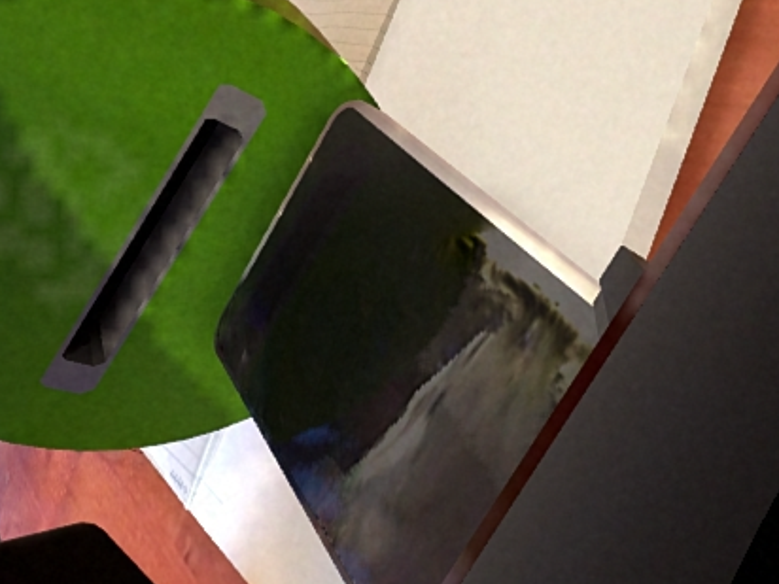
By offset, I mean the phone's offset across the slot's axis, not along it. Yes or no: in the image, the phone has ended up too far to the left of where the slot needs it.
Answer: No
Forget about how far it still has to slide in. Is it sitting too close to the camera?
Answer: Yes
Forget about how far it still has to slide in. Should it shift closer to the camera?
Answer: No
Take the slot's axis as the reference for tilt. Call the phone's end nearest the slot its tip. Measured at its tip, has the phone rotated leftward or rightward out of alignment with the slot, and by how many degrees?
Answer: Leftward, 7°
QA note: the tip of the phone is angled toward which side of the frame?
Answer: Left
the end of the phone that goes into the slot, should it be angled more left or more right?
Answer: right
